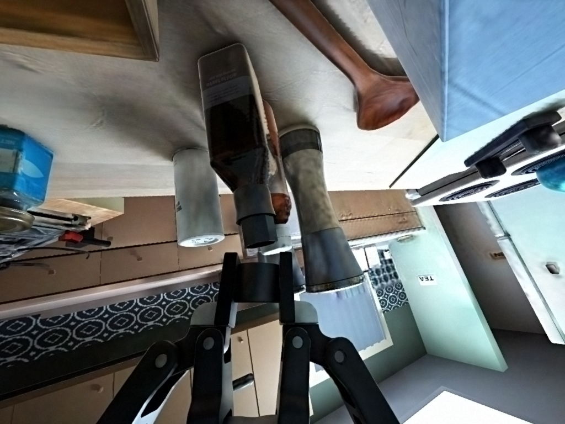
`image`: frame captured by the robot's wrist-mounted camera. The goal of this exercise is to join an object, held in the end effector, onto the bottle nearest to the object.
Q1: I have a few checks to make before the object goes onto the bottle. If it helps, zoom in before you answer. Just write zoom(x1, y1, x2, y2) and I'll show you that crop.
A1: zoom(200, 210, 310, 320)
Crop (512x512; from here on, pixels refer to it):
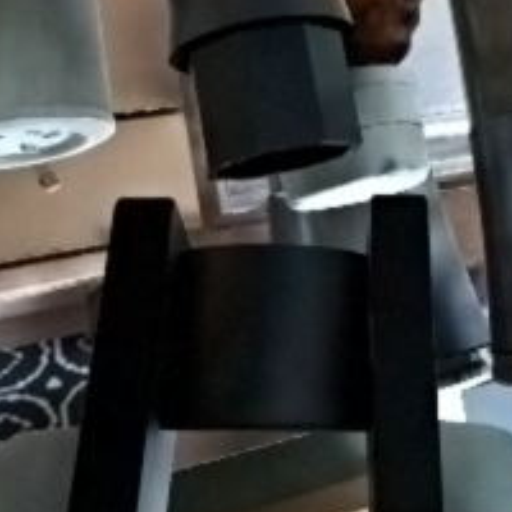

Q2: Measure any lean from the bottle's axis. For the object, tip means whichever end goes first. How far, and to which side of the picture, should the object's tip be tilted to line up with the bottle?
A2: 12.7° to the left

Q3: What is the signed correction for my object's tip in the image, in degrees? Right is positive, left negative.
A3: -12.7°

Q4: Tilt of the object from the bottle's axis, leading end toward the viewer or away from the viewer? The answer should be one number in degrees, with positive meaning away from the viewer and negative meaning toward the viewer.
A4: 5.2
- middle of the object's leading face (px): (277, 260)
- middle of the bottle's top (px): (283, 162)
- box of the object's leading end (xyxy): [175, 243, 376, 274]
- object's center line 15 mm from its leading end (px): (270, 384)
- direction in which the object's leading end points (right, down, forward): [0.01, -0.92, 0.40]
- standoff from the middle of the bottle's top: 12.2 mm
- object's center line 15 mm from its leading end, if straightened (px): (297, 381)
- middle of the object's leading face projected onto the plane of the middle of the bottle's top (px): (261, 168)
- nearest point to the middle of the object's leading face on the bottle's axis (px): (300, 254)
